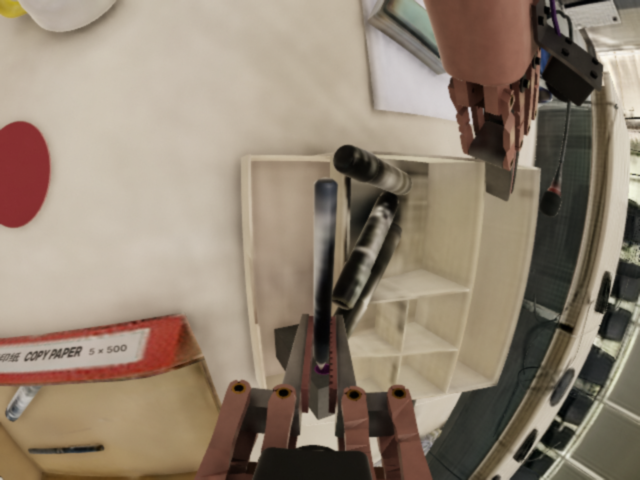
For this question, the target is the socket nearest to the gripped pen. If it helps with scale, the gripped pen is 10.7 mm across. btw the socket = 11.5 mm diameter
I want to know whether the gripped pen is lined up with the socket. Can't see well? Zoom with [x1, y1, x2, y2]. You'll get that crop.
[270, 300, 370, 400]
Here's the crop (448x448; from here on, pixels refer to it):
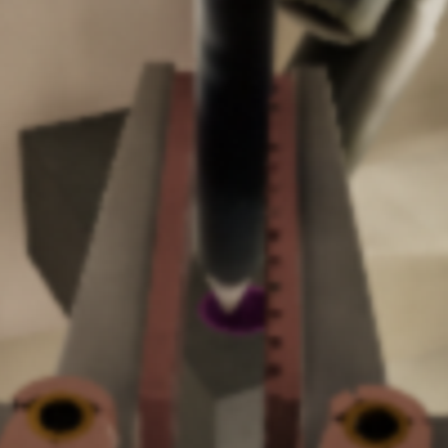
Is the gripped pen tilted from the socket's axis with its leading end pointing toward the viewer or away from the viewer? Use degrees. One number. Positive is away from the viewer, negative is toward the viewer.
22
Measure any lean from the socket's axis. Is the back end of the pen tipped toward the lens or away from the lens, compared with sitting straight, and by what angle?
Toward the lens, 22°
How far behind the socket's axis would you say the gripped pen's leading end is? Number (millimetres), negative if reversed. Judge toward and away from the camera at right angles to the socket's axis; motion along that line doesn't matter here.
-1
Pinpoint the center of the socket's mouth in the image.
[240, 308]
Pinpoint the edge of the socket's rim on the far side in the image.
[240, 287]
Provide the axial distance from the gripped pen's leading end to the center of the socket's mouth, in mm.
0 mm
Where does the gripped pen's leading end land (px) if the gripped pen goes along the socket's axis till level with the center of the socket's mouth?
[228, 311]
